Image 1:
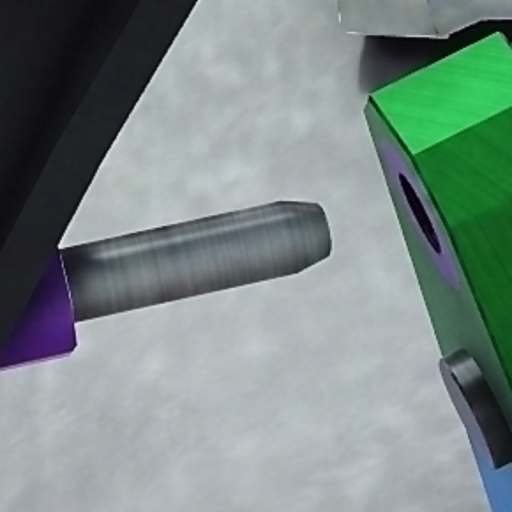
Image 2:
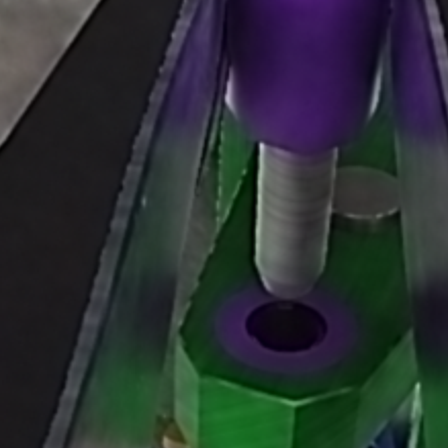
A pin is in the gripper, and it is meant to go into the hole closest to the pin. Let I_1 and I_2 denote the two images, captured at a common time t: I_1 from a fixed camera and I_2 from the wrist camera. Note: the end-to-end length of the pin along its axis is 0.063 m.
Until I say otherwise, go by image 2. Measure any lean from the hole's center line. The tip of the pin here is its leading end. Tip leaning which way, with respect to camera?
Away from the camera.

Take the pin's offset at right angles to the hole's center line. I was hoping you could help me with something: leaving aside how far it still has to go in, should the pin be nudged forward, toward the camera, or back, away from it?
back

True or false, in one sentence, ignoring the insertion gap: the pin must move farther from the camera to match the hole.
True, it must move farther from the camera.
